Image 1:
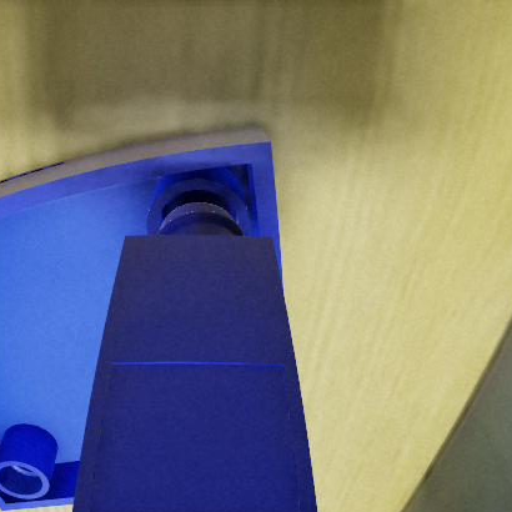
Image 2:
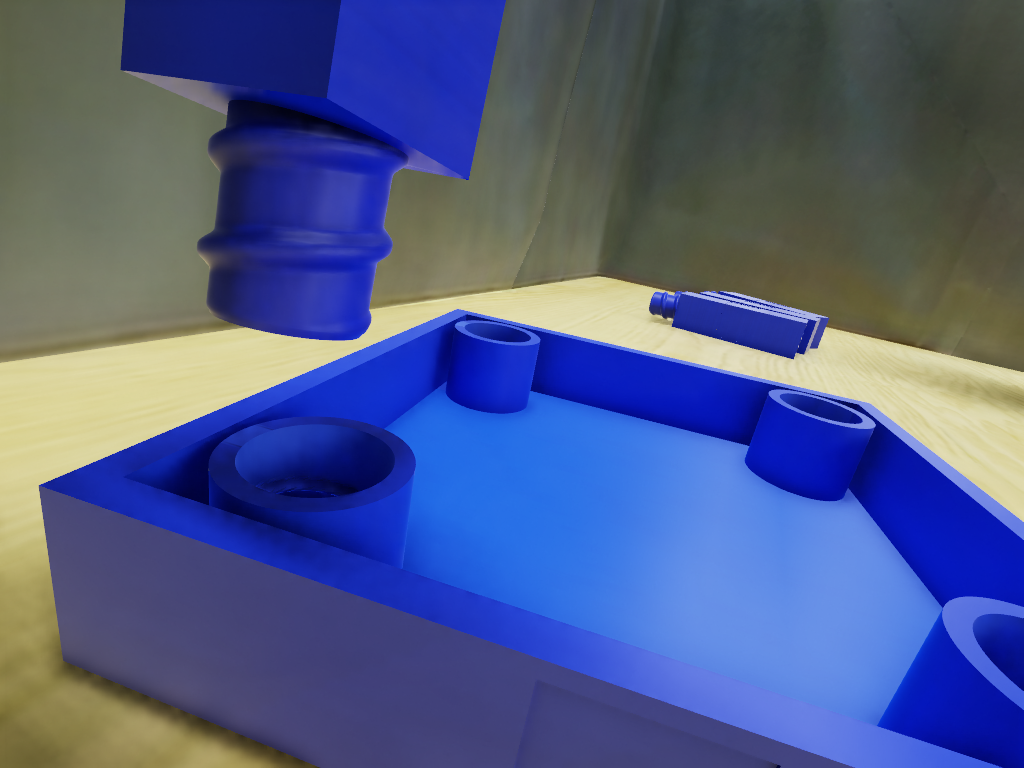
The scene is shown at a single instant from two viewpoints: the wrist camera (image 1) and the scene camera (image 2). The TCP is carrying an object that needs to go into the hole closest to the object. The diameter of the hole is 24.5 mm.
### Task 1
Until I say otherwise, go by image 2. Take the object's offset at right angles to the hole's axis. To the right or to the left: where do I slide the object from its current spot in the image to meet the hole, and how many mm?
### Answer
To the right, 4.9 mm
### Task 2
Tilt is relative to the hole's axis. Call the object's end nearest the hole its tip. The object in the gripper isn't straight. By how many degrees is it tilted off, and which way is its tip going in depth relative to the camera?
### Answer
5°, tip toward the camera
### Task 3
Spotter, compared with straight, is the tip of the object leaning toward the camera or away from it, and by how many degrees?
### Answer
Toward the camera, 5°
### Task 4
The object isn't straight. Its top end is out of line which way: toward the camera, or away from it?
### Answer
away
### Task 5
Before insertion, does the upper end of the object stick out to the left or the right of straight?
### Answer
right
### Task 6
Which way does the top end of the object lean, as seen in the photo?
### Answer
Right
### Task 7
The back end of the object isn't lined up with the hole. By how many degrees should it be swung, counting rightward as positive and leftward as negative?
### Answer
-6°
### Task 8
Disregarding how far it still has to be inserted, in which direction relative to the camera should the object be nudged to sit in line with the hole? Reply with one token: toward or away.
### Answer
away
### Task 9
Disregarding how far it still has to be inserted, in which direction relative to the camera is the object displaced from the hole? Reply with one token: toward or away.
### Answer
toward
